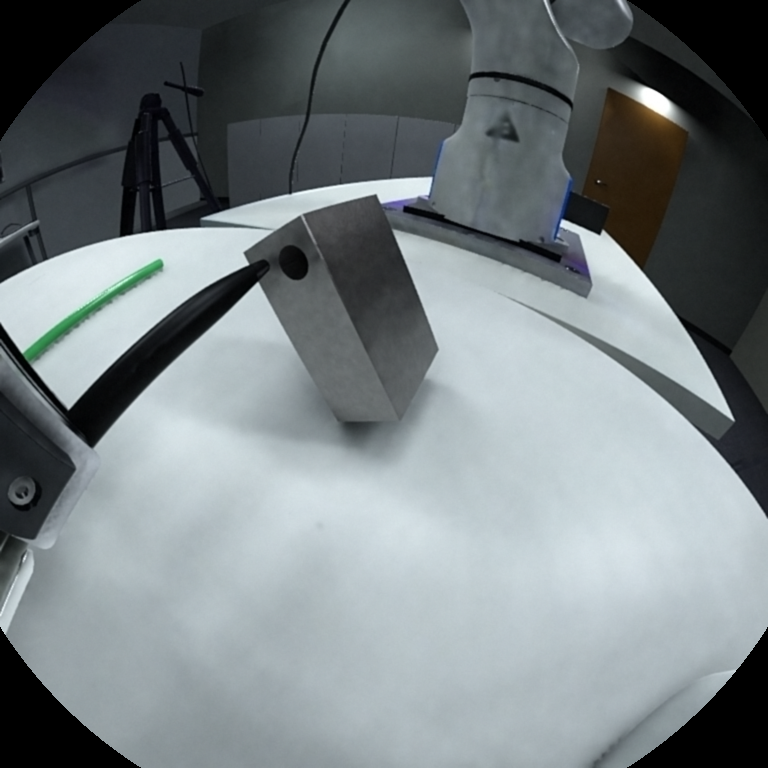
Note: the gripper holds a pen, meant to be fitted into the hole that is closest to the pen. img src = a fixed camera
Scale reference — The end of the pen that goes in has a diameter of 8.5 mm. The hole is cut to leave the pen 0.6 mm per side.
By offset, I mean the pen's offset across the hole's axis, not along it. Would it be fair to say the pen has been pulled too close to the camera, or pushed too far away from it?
pushed

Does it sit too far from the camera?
Yes.

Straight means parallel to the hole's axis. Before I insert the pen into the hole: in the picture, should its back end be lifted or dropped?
Lifted

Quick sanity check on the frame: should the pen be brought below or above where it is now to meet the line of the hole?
Below

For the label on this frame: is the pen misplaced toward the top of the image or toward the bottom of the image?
Top

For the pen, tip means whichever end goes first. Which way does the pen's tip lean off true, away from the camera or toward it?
Toward

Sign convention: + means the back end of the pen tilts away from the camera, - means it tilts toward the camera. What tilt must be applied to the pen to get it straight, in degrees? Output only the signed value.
-3.4
